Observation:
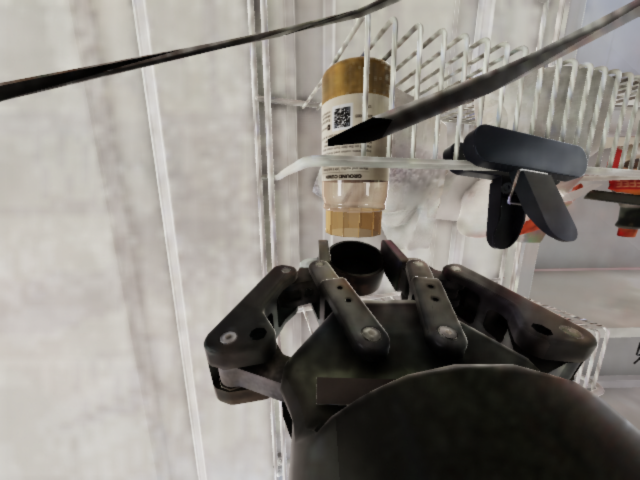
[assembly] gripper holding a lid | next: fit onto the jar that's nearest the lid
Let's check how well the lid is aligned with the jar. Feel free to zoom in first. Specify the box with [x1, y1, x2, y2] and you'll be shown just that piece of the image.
[310, 200, 440, 330]
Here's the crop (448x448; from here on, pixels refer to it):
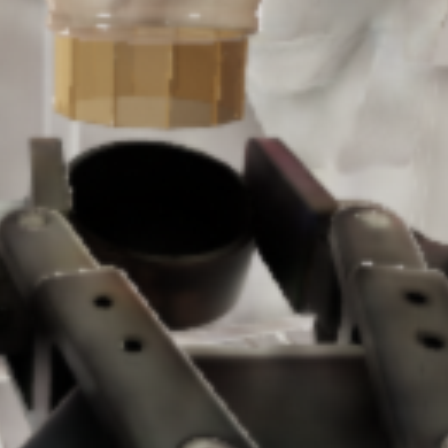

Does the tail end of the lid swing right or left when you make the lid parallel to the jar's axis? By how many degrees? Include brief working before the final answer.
Leading end at (157, 194)
10 mm back along its center line: (152, 230)
If it were straight, that would be at (155, 238)
The difference has a component of 3.7 px left
At about 4.61 px/mm, that's 3.7 / 4.61 = 0.8 mm
Its tail end leans asin(0.8 / 10) = 5° that way, so its leading end points right
Answer: right, 5 degrees

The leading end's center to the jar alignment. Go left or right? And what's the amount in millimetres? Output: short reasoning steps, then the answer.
Leading end at (157, 194), jar at (148, 111)
Gap along the axis ≈ 18.7 mm
Pushed straight on, it lands at (160, 108)
Its miss has a component of 11.8 px right
Scale that way ≈ 4.87 px/mm
Offset = 11.8 / 4.87 = 2.4 mm
Answer: left, 2.4 mm

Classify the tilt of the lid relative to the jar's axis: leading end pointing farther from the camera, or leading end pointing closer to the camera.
closer

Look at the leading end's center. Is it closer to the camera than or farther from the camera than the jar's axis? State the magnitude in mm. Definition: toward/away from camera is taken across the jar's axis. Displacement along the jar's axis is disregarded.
Can't tell exactly from this view: probably between 7.0 mm closer and 10.0 mm farther. A closer look or another angle would help.

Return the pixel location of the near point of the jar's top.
(146, 129)

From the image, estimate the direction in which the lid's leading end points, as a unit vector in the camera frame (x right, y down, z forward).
[0.03, -0.84, -0.53]

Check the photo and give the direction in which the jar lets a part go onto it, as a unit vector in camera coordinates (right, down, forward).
[0.00, -0.98, -0.21]

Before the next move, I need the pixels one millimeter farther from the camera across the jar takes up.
0.8
